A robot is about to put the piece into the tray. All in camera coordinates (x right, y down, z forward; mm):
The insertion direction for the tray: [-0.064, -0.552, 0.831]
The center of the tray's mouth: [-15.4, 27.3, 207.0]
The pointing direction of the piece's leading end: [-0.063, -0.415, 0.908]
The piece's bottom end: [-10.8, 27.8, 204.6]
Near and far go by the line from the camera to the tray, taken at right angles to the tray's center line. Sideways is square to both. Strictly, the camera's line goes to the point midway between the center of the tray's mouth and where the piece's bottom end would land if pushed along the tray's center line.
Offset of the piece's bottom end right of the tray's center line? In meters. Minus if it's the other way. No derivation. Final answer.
+0.0044
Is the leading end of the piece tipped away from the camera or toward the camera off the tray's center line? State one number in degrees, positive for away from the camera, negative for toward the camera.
+9
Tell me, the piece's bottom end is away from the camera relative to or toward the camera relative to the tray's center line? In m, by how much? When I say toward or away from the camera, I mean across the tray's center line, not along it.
Toward, 0.0010 m
